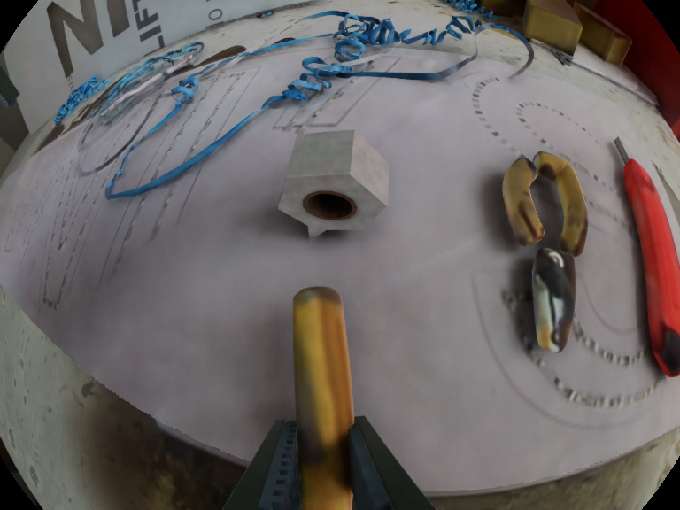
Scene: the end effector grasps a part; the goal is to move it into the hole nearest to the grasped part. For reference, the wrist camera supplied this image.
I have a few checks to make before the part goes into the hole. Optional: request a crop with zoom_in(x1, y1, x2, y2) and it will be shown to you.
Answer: zoom_in(220, 70, 590, 440)
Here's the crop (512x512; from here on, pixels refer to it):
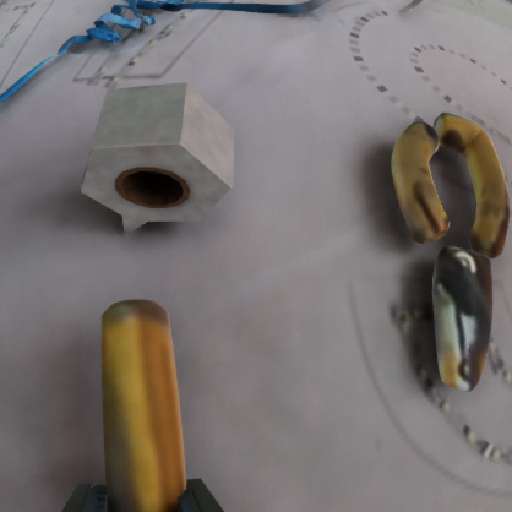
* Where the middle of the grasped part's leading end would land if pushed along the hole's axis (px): [152, 184]
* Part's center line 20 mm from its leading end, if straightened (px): [125, 388]
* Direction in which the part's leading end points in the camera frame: [-0.03, -0.94, 0.35]
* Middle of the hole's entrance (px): [152, 189]

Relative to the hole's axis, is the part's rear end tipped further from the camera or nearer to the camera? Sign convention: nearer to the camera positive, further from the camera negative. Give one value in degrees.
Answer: -1.2
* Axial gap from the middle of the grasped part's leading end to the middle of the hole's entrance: 33.5 mm
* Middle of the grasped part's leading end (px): [135, 304]
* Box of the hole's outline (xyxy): [121, 171, 182, 205]
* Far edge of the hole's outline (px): [149, 204]

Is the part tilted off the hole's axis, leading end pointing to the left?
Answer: Yes

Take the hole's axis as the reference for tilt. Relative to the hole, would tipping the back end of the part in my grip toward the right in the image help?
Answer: No

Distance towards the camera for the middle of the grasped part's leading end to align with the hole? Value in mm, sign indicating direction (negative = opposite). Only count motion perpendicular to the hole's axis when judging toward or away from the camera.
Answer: -2.5

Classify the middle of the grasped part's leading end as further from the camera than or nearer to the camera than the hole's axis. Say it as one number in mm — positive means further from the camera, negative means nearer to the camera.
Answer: -2.5
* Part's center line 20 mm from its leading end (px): [137, 389]
